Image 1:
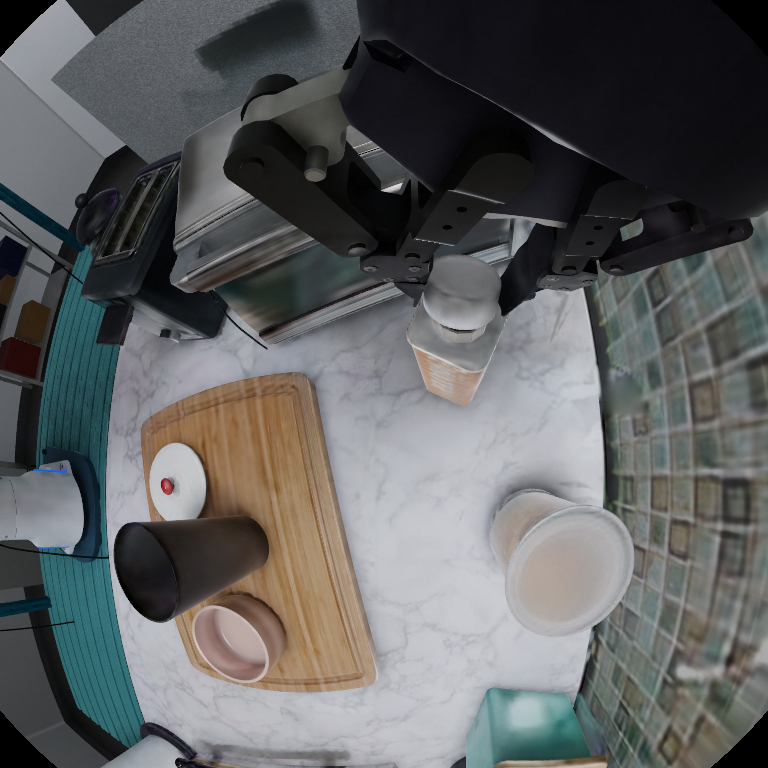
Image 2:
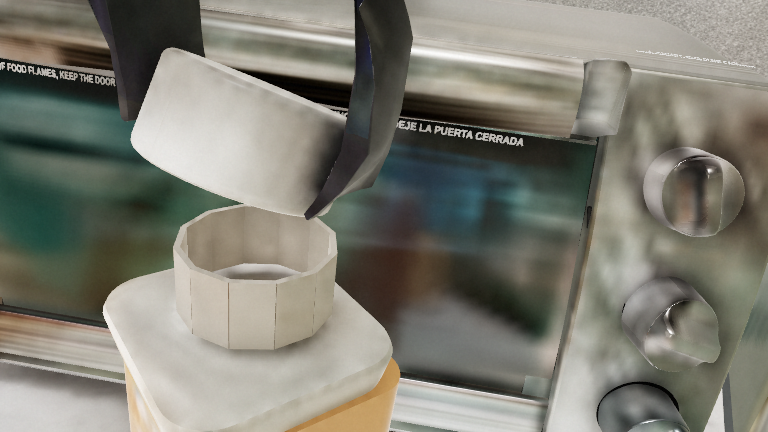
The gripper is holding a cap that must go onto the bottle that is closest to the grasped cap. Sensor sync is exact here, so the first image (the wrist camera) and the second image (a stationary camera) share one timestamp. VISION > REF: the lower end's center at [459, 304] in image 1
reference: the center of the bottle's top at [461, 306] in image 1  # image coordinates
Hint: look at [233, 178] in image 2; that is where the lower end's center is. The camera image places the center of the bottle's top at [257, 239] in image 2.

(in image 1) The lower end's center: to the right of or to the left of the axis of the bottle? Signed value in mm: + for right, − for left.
-1

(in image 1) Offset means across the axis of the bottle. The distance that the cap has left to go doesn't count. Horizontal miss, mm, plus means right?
-1 mm

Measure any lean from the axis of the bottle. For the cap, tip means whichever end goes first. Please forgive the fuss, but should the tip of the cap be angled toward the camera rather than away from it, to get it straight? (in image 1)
No

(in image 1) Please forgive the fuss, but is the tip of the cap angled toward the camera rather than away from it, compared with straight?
Yes

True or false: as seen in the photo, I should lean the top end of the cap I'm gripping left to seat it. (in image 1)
True

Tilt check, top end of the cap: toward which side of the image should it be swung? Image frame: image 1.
Left

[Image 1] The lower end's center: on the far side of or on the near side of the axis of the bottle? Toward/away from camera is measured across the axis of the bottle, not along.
Near side
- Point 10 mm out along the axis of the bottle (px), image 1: [462, 299]
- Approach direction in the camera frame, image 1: [0.18, 0.22, 0.96]
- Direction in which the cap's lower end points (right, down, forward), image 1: [0.03, 0.56, 0.83]
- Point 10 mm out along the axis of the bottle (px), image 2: [258, 201]
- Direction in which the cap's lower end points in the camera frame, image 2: [-0.38, 0.91, 0.16]
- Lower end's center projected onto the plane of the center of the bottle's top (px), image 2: [233, 248]
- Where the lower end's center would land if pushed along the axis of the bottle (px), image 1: [459, 316]
